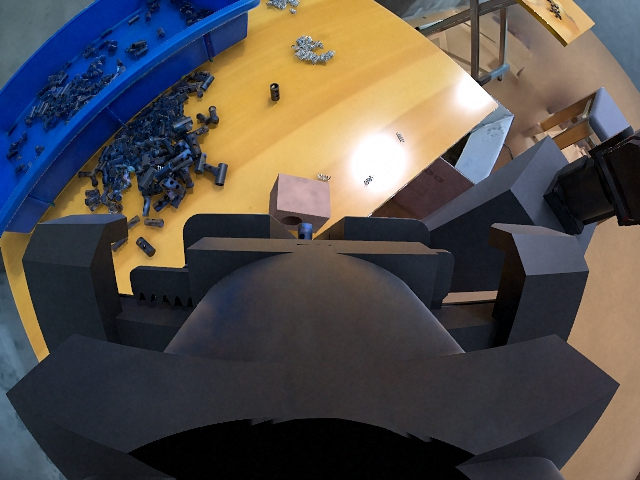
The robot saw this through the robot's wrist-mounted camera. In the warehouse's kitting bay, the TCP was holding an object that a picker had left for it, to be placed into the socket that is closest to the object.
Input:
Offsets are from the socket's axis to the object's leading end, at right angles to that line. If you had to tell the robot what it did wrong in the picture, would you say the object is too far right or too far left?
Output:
I'd say it's too far right.

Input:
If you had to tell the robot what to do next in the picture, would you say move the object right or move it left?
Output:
I'd say move it left.

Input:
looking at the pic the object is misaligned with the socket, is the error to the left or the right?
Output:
to the right

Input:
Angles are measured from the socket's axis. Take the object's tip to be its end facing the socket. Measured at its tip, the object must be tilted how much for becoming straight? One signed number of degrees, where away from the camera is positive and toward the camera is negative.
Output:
+17°

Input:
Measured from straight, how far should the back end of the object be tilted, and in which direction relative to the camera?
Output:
17°, toward the camera

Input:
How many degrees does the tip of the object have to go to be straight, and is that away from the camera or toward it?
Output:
17°, away from the camera
